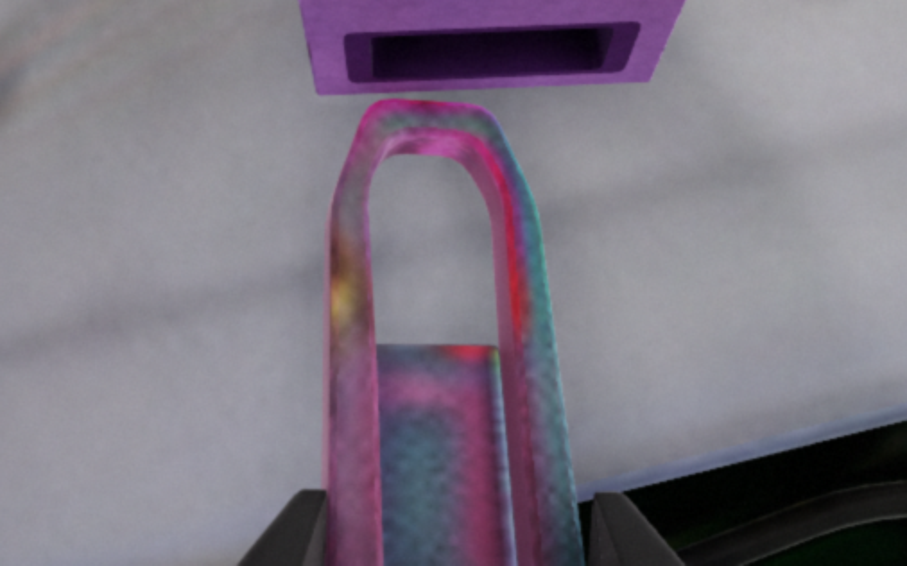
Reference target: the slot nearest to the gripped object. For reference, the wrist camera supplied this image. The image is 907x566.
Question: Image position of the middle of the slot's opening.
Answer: [489, 53]
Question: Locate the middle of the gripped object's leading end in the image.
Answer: [425, 111]
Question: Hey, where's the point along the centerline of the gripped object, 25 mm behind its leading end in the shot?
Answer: [436, 297]
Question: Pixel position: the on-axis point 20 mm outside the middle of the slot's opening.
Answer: [504, 209]
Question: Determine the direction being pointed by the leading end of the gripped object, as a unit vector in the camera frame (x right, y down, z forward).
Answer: [-0.05, -0.90, 0.43]
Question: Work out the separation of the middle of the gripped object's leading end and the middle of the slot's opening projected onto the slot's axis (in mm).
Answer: 1.1
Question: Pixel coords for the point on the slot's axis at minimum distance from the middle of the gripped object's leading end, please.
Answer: [490, 61]
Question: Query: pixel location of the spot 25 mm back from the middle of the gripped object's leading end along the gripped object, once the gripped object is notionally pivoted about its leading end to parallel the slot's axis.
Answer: [436, 297]
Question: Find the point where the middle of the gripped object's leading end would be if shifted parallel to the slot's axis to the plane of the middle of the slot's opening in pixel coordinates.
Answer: [425, 103]
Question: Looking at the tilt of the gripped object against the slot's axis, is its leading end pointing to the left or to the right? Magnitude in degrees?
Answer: 0°
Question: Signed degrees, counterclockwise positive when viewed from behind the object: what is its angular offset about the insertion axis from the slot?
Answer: -13
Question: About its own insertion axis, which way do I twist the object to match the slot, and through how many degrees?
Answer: Counterclockwise, through 13 degrees.
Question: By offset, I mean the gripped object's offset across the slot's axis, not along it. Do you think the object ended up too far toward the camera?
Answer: No
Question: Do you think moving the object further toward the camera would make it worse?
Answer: No
